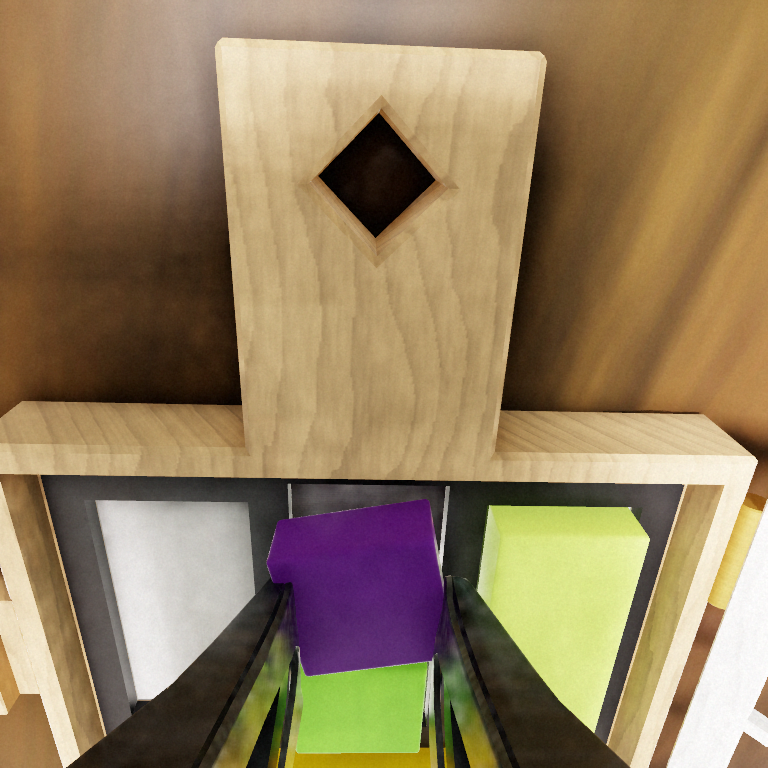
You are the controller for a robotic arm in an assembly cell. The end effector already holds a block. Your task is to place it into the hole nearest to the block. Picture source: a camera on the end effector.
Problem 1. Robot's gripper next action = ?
Twist the block 12 degrees clockwise, as seen from its back end. Then push it straight in.

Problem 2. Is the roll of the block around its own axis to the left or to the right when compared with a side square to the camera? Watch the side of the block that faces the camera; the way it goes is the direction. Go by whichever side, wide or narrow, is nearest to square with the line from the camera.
left

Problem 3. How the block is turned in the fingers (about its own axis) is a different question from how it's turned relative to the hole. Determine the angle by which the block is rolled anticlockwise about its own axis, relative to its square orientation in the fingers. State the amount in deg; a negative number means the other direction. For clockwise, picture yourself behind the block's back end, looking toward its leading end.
12
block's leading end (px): (366, 566)
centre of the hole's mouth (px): (367, 549)
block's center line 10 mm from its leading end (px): (364, 608)
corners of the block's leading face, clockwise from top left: (276, 518), (428, 496), (449, 610), (312, 628)
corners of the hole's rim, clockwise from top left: (286, 483), (450, 485), (438, 607), (292, 606)
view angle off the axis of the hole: 41 degrees
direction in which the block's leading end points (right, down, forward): [0.00, -0.42, 0.91]
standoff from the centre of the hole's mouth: 4.8 mm
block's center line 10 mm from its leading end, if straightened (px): (366, 608)
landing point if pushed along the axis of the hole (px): (366, 549)
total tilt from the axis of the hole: 2 degrees
